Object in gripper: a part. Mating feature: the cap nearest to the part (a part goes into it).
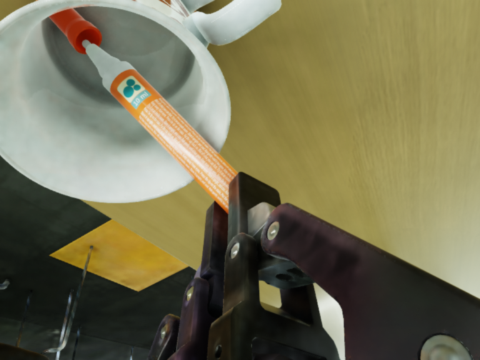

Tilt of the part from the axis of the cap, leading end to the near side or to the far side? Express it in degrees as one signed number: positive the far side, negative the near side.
-4
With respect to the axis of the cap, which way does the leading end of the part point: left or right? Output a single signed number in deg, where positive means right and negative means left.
0
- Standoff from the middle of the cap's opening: 1.6 mm
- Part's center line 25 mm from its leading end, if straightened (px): [115, 74]
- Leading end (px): [84, 42]
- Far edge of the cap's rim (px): [95, 48]
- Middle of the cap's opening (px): [88, 40]
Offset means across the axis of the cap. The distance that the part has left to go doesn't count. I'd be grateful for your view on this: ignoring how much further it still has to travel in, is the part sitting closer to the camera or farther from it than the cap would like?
closer
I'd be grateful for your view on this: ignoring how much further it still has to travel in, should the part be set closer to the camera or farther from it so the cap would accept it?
farther
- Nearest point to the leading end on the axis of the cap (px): [90, 42]
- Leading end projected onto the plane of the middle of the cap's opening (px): [82, 40]
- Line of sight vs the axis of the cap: 46°
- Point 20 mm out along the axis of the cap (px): [112, 65]
